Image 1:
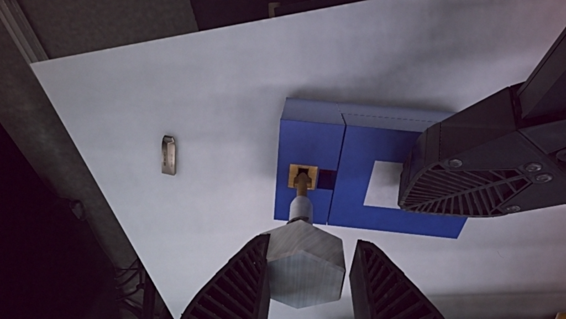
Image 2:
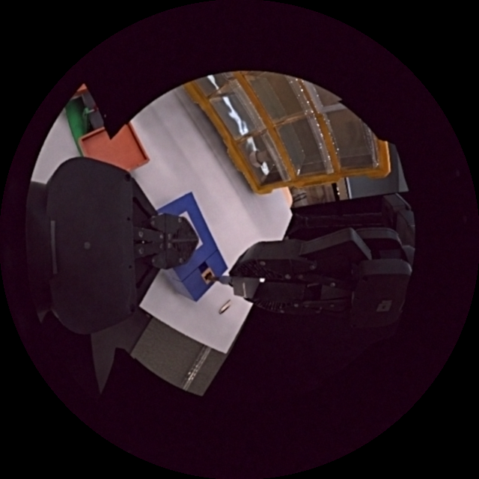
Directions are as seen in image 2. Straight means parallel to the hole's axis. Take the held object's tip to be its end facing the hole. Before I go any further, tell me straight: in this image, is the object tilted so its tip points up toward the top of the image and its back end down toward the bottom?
No
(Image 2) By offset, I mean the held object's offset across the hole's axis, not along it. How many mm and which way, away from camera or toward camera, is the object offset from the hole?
2.4 mm toward the camera.
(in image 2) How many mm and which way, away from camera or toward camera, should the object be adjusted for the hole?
2.4 mm away from the camera.
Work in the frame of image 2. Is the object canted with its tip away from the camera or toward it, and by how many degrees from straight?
Tip toward the camera, 4.3°
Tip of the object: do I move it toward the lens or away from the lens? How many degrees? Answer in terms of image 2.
Away from the lens, 4.3°
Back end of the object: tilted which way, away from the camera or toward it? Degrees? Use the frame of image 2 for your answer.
Away from the camera, 4.3°
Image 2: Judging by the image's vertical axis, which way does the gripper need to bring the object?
Up
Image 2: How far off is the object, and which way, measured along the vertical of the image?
3.2 mm toward the bottom
